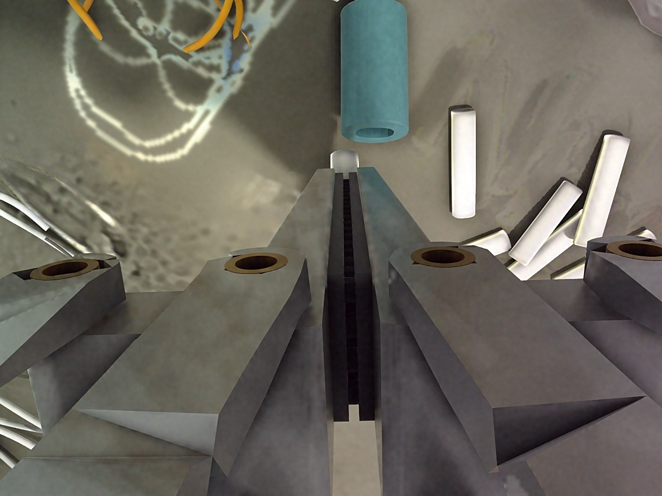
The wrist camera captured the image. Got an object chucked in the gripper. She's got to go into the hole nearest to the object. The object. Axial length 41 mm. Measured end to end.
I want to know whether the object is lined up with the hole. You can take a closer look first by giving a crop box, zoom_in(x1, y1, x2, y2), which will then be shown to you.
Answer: zoom_in(270, 60, 420, 210)
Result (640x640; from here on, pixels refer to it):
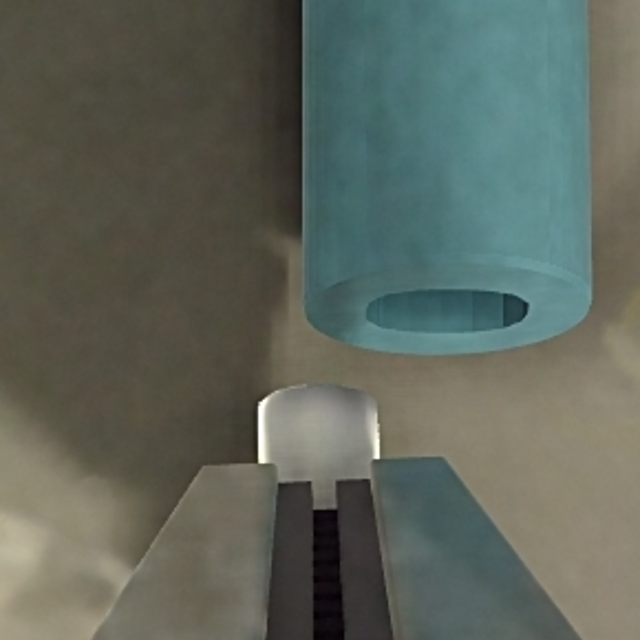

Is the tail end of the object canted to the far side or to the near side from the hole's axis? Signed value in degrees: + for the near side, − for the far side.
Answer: 14

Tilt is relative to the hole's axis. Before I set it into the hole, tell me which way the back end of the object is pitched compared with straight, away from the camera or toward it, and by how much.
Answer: Toward the camera by 14°

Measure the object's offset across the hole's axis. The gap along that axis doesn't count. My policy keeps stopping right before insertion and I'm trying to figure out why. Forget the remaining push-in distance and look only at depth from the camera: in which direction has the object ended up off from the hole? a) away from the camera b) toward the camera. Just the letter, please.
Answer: a

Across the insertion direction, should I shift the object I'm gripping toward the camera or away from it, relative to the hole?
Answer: I should shift it toward the camera.

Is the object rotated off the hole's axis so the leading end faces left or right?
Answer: Left

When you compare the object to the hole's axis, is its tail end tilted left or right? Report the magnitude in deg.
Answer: 2° right

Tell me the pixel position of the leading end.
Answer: (317, 404)

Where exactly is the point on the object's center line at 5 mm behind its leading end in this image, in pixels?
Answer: (319, 472)

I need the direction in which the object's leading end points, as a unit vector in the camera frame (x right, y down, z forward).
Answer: [-0.03, -0.94, 0.35]

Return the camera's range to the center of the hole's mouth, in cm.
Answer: 14.8 cm

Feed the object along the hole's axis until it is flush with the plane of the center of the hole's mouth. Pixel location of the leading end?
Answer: (316, 334)

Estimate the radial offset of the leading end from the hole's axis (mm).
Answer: 9.4
